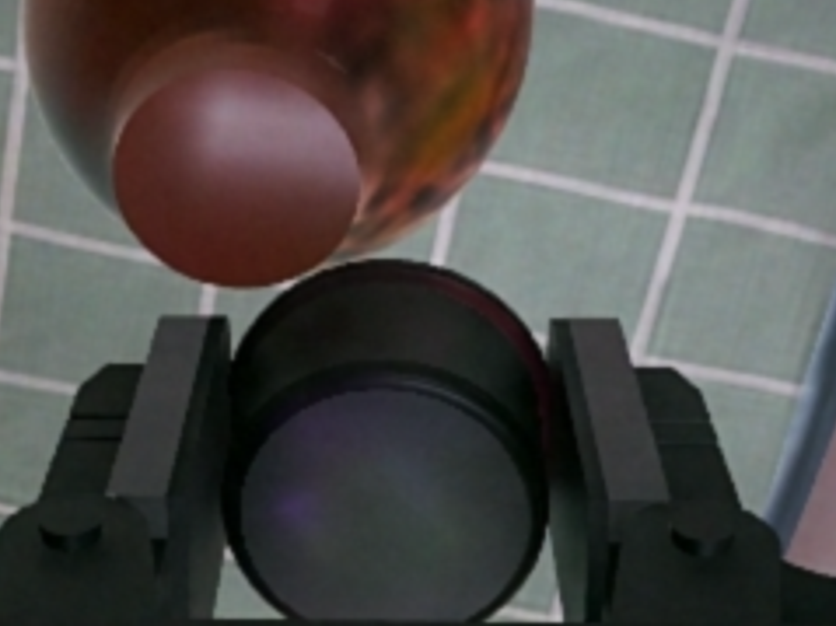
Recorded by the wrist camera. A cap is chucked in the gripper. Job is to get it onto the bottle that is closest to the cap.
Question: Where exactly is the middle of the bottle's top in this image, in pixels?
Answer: (235, 182)
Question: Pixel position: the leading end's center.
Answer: (389, 407)
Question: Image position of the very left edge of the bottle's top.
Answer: (111, 162)
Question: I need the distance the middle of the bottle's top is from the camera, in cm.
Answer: 19.3 cm
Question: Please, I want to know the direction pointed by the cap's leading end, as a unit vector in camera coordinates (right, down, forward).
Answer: [0.06, -0.33, 0.94]
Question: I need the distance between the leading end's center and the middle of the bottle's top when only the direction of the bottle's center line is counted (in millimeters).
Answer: 13.9 mm
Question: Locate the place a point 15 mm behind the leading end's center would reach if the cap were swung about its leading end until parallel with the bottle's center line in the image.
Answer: (382, 500)
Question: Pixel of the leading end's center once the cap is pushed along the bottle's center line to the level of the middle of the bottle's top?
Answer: (395, 332)
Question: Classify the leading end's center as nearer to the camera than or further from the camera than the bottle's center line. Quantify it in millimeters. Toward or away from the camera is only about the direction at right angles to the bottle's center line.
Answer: Further, 15.4 mm
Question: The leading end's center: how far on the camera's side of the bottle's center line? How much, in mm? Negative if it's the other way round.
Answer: -15.4
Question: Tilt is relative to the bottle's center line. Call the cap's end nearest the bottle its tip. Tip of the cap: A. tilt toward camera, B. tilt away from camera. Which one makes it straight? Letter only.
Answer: A
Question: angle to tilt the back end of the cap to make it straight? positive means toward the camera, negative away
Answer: -7°
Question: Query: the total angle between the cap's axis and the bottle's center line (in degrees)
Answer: 7 degrees
